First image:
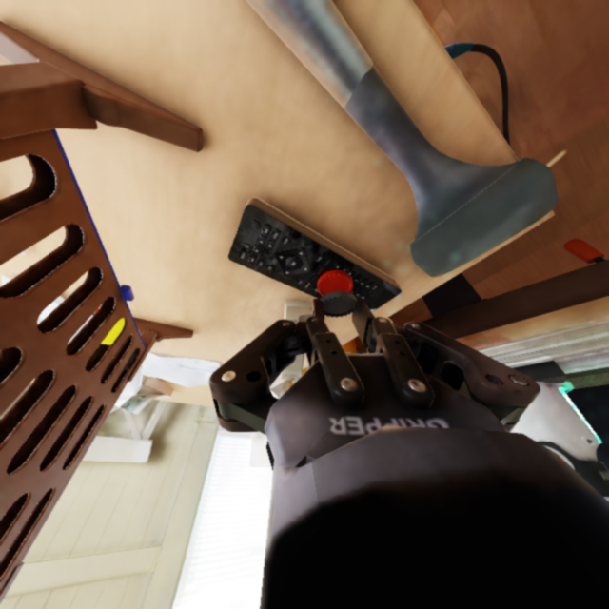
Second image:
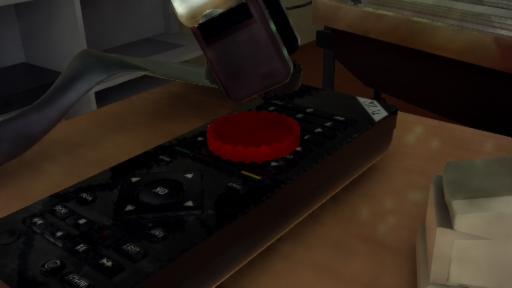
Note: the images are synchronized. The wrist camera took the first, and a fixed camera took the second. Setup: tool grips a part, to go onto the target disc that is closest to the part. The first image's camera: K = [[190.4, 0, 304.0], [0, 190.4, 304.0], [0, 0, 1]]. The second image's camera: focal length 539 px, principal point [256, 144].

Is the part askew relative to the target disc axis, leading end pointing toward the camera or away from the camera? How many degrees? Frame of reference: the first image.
7° toward
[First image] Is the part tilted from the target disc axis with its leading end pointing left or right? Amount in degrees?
1° right
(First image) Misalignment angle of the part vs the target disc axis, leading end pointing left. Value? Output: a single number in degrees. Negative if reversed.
-1
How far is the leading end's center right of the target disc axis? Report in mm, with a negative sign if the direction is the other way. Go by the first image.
0.3
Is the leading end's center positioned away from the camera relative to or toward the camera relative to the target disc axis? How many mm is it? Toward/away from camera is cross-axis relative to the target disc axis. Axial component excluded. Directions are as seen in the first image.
0.3 mm away
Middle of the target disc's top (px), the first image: [335, 287]
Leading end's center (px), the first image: [337, 301]
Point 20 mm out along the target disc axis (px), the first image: [337, 304]
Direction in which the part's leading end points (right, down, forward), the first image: [0.01, -0.84, 0.55]
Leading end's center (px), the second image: [252, 80]
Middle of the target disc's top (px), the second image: [253, 126]
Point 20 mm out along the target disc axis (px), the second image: [251, 72]
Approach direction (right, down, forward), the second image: [0.02, 0.90, 0.43]
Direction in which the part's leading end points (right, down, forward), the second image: [-0.10, 0.90, 0.43]
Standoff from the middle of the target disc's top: 17.2 mm
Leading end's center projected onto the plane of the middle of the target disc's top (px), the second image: [253, 126]
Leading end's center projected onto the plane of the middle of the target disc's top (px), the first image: [335, 288]
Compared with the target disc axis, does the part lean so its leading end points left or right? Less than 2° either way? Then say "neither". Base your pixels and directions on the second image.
Left
